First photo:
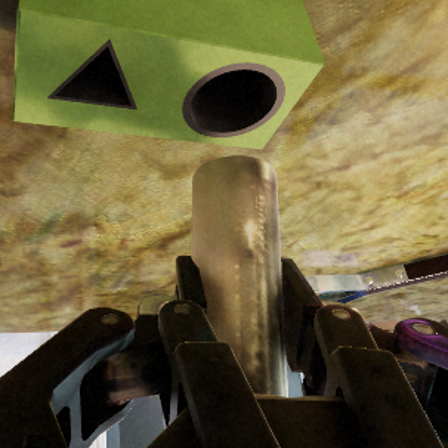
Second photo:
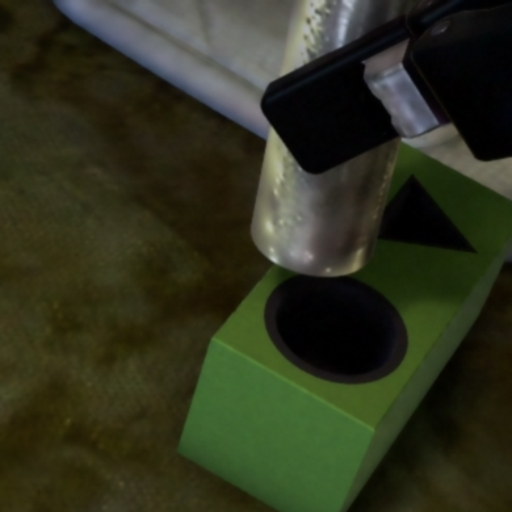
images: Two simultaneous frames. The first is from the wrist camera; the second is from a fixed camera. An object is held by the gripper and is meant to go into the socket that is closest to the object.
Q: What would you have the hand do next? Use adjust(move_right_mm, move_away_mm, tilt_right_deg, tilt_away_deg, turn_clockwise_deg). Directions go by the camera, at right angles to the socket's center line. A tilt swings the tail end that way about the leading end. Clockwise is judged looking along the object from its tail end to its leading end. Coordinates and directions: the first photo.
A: adjust(5.5, -11.6, 9, -3, 0)
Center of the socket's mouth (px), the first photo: (233, 103)
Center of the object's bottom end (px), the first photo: (233, 177)
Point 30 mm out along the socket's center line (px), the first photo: (249, 171)
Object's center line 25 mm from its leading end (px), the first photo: (235, 241)
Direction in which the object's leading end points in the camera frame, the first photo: [0.04, -0.93, 0.37]
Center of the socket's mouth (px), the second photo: (336, 326)
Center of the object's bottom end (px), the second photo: (311, 240)
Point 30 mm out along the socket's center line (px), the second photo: (368, 241)
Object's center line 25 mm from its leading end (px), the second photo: (330, 151)
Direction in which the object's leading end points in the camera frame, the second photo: [-0.16, 0.76, 0.63]
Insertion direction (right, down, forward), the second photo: [-0.22, 0.64, 0.74]
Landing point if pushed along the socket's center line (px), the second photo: (289, 305)
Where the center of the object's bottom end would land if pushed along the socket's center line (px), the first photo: (223, 127)

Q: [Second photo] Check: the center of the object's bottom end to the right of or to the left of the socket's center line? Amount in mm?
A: 13 mm left

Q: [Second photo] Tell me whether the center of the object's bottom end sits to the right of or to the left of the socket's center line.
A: Left

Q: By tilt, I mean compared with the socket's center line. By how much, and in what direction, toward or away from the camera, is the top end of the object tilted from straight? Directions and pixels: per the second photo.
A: 8° away from the camera

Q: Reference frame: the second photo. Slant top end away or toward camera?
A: toward
